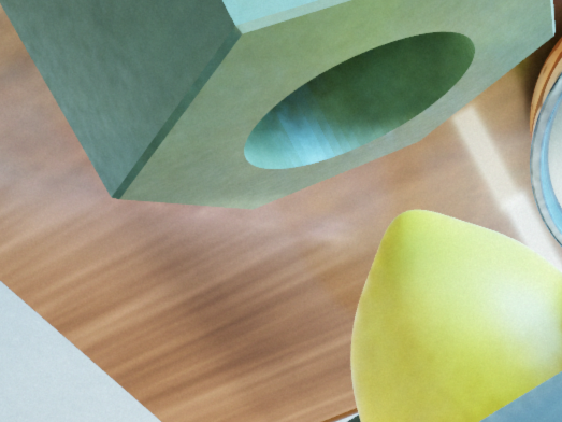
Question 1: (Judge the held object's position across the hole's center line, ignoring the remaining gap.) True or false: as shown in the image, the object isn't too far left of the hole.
False
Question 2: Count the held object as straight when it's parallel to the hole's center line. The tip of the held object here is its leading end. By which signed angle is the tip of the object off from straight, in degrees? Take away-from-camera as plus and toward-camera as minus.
+2°
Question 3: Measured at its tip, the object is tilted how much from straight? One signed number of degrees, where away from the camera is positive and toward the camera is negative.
+2°
